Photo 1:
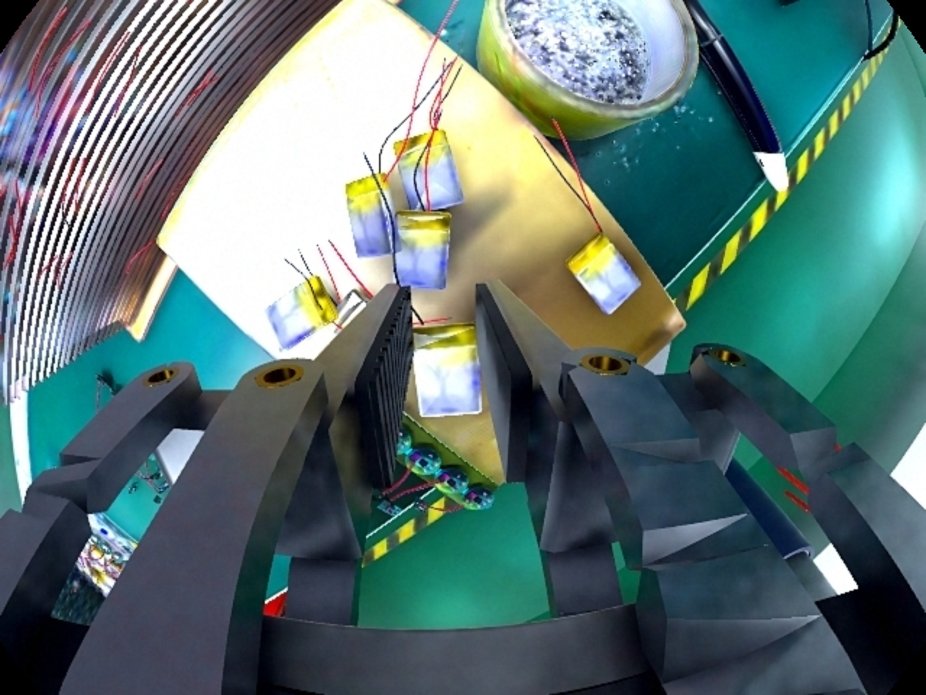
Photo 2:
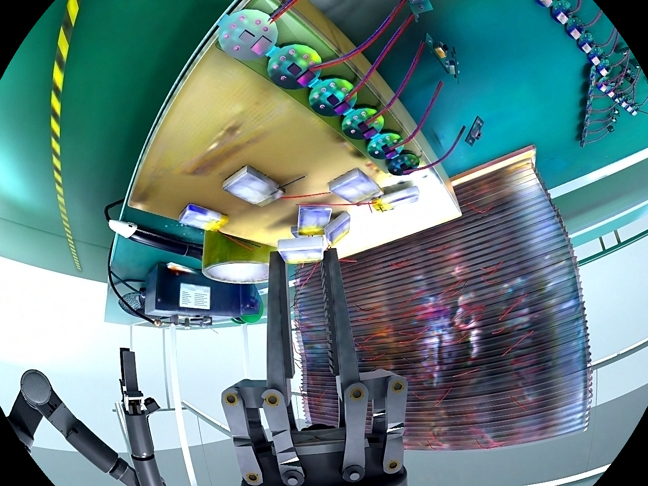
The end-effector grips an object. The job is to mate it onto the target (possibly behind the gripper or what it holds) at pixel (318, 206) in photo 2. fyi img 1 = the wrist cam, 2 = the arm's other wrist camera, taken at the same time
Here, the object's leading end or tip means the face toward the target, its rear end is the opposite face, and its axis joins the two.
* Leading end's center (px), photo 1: (405, 291)
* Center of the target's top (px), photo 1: (413, 270)
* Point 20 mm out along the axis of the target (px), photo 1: (408, 280)
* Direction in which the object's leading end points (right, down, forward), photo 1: [-0.05, -0.31, 0.95]
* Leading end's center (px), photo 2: (323, 256)
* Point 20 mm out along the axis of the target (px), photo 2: (321, 235)
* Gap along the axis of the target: 33.5 mm
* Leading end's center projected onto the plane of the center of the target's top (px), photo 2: (318, 206)
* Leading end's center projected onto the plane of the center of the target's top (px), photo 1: (414, 272)
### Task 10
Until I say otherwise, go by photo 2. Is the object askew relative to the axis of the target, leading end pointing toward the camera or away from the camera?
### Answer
Toward
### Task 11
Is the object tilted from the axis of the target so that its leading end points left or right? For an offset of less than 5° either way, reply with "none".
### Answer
none
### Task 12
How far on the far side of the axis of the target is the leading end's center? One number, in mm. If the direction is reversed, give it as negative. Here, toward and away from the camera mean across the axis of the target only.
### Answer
-0.7
